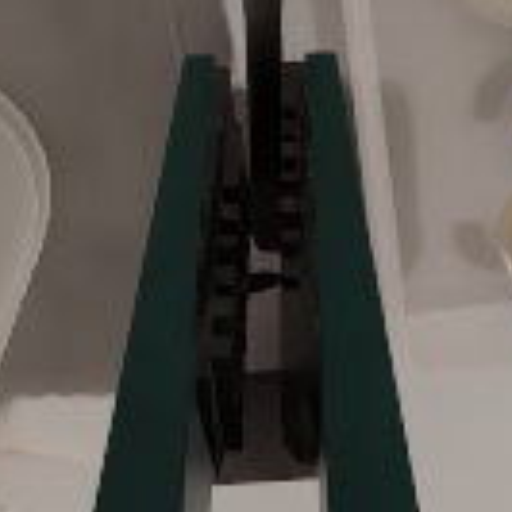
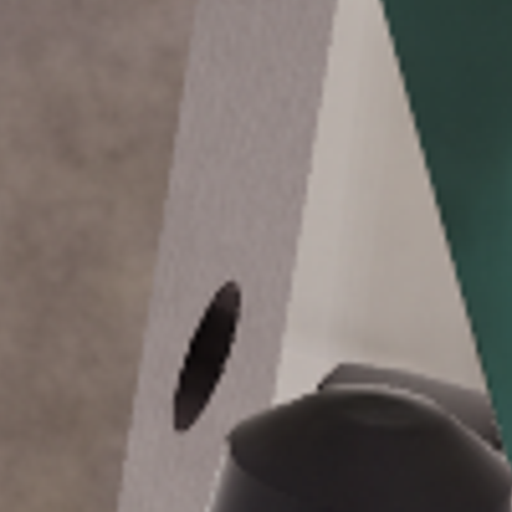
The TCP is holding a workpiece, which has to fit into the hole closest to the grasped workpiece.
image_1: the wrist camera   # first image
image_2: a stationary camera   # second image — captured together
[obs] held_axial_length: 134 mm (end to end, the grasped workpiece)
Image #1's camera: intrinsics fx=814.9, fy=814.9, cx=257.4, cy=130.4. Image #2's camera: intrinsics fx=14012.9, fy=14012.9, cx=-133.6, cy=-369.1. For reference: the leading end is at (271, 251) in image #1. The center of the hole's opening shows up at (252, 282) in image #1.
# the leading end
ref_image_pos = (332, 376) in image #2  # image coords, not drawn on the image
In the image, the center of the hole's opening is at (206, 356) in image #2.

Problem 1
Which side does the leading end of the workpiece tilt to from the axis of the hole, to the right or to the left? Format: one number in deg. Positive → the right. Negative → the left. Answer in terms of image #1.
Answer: -6.7
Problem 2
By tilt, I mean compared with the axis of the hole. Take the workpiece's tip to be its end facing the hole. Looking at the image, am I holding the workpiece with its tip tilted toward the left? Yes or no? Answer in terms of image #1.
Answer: Yes
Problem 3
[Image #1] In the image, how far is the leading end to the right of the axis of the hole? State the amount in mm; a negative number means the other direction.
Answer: 4.0
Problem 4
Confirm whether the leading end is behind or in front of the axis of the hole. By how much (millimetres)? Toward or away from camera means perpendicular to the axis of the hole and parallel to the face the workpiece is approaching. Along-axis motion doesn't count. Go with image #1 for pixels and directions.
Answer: in front, 2.6 mm
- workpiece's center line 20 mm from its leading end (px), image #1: (267, 135)
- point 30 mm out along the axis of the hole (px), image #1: (221, 115)
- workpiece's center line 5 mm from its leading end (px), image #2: (434, 406)
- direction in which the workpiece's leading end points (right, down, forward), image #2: [-0.90, -0.25, 0.35]
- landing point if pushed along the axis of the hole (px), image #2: (187, 342)
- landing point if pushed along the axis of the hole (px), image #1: (277, 286)
